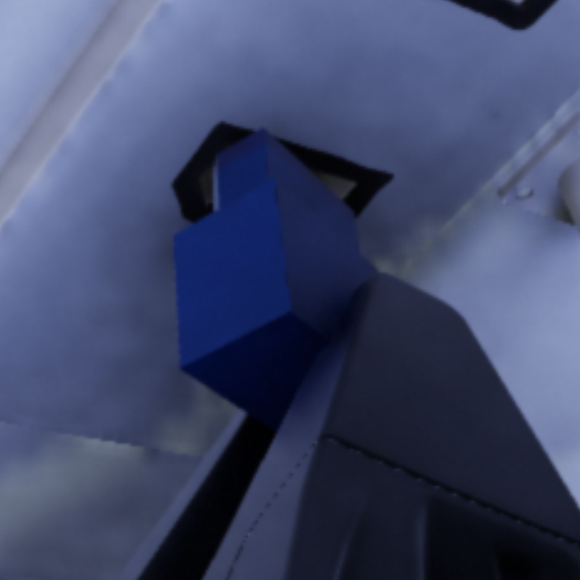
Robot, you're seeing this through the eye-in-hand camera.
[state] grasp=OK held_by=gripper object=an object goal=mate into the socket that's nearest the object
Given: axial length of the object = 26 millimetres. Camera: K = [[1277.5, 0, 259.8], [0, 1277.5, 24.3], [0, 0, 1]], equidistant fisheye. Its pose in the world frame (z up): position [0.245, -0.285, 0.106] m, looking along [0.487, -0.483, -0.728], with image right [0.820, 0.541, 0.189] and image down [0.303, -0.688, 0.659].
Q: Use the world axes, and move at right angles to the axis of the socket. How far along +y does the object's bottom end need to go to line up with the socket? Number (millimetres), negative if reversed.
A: -4.9

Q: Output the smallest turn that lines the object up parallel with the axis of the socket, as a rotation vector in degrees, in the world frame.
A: [-1, 7, 0]

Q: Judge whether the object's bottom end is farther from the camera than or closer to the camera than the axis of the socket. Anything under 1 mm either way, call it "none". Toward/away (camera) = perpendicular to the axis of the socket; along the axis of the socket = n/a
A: closer

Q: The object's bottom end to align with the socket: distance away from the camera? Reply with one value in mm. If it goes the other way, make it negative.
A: +6.1

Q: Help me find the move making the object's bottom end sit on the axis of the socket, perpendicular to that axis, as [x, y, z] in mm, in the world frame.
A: [3.7, -4.9, 0.0]

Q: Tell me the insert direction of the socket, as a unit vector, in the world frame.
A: [0.00, 0.00, -1.00]

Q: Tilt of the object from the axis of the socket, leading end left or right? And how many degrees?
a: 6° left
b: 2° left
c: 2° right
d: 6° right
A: d

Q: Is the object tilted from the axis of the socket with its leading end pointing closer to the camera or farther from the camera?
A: farther

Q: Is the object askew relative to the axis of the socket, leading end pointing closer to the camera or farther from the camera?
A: farther
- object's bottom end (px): [279, 188]
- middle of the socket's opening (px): [273, 193]
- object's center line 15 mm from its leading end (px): [292, 298]
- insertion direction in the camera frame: [-0.19, -0.66, 0.73]
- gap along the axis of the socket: 4.6 mm
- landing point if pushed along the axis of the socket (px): [271, 157]
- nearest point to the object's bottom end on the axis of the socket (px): [282, 224]
